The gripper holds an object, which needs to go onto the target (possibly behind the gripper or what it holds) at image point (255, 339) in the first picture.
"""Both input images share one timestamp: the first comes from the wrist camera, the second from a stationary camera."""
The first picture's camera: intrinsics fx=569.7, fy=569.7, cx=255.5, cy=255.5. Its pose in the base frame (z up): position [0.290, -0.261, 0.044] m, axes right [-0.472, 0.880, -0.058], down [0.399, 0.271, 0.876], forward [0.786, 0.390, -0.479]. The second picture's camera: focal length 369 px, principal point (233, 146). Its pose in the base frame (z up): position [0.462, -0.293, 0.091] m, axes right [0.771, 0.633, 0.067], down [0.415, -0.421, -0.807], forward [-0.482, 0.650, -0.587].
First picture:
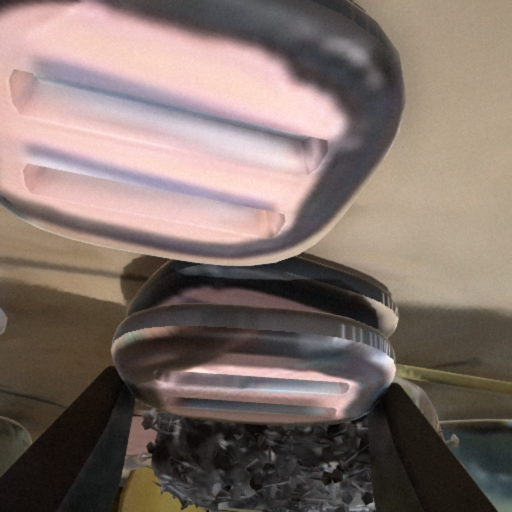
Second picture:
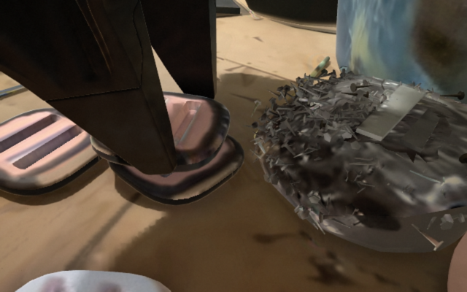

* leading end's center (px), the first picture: (253, 356)
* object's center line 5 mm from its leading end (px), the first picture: (251, 384)
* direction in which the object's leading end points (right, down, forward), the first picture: [0.07, -0.86, 0.50]
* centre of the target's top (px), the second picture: (176, 147)
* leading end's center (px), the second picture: (165, 134)
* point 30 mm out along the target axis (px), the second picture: (174, 73)
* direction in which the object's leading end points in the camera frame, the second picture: [-0.04, 0.81, 0.59]
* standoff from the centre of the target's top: 5 mm
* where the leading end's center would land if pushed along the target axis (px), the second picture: (165, 144)
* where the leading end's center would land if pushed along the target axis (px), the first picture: (255, 330)
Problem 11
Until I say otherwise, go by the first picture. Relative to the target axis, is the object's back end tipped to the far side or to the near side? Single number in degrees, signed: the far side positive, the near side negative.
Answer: -2
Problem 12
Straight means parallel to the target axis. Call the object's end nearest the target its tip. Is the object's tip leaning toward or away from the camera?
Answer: It's leaning away from the camera.
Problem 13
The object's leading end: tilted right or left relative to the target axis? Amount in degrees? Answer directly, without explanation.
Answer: right, 1°
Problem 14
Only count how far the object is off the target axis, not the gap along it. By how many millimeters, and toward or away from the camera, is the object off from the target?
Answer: 4 mm toward the camera.
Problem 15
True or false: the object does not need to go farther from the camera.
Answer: False
